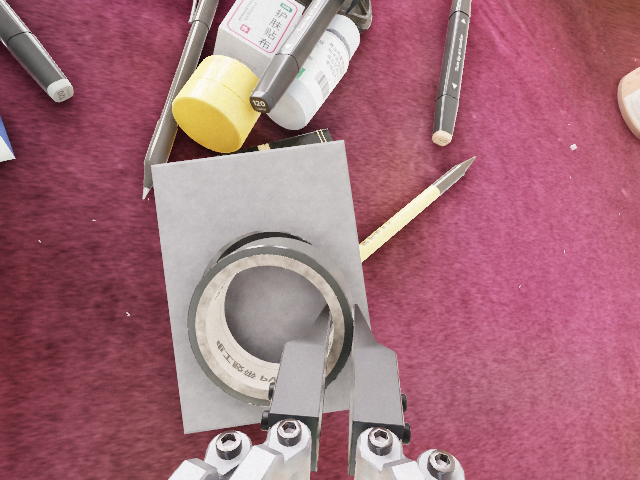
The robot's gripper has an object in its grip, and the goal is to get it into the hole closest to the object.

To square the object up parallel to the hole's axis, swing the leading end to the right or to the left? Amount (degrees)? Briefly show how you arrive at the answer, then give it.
Leading end at [279, 310]
20 mm back along its center line: [269, 327]
If it were straight, that would be at [275, 317]
The difference has a component of 5.5 px to the left
At about 2.93 px/mm, that's 5.5 / 2.93 = 1.9 mm
Its tail end leans asin(1.9 / 20) = 5° that way, so its leading end points to the right
Answer: left, 5°
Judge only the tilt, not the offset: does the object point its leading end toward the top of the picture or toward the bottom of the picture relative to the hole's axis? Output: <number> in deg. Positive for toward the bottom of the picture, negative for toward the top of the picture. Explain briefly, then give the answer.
Leading end at [279, 310]
20 mm back along its center line: [269, 327]
If it were straight, that would be at [275, 317]
The difference has a component of 10.3 px toward the bottom of the picture
At about 2.94 px/mm, that's 10.3 / 2.94 = 3.5 mm
Its tail end leans asin(3.5 / 20) = 10° that way, so its leading end points toward the top of the picture
Answer: -10
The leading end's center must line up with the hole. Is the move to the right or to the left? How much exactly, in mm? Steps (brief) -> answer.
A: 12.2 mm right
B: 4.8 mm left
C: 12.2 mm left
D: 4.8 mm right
Leading end at [279, 310], hole at [269, 300]
Gap along the axis ≈ 8.3 mm
Pushed straight in, it lands at [280, 307]
Its miss has a component of 11.9 px to the right
Scale that way ≈ 2.46 px/mm
Offset = 11.9 / 2.46 = 4.8 mm
Answer: B
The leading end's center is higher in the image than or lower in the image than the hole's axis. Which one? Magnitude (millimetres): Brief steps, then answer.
Leading end at [279, 310], hole at [269, 300]
Gap along the axis ≈ 8.3 mm
Pushed straight in, it lands at [280, 307]
Its miss has a component of 7.1 px toward the bottom of the picture
Scale that way ≈ 2.47 px/mm
Offset = 7.1 / 2.47 = 2.9 mm
Answer: lower, 2.9 mm
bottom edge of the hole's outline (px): [268, 372]
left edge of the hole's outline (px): [197, 300]
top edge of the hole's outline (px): [269, 229]
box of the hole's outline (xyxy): [197, 229, 339, 372]
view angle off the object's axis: 19°
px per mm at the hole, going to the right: 2.5
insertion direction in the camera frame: [-0.02, 0.04, 1.00]
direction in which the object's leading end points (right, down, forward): [0.07, -0.13, 0.99]
